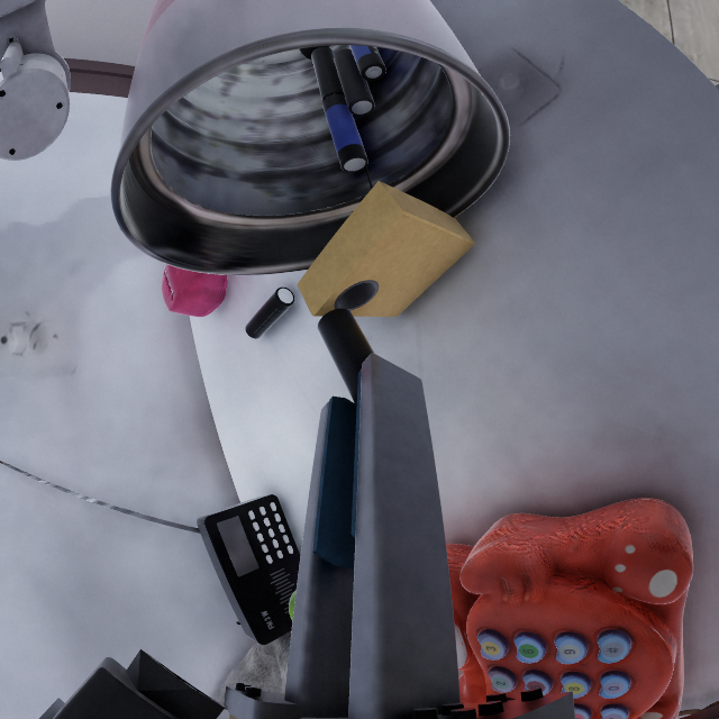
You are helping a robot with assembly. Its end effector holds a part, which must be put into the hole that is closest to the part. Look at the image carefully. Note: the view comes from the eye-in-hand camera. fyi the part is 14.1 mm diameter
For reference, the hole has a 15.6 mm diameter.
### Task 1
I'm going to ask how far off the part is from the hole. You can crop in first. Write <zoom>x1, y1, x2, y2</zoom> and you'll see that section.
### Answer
<zoom>250, 230, 410, 390</zoom>
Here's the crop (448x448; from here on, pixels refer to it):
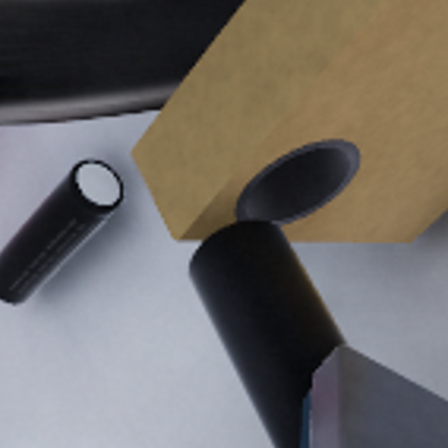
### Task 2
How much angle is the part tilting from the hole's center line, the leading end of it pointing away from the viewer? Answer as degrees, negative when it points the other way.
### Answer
+9
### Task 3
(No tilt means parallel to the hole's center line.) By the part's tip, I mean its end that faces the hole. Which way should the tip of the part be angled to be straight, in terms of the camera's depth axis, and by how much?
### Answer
Toward the camera, 9°
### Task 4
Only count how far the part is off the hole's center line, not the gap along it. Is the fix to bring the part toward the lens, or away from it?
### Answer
Toward the lens, 2.4 mm.
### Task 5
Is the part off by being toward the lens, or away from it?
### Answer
Away from the lens, 2.4 mm.
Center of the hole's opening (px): [298, 185]
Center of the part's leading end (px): [231, 246]
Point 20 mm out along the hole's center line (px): [369, 308]
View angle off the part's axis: 54°
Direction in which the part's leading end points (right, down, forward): [-0.42, -0.78, 0.46]
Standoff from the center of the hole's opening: 1.9 mm
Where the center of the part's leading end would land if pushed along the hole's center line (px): [225, 235]
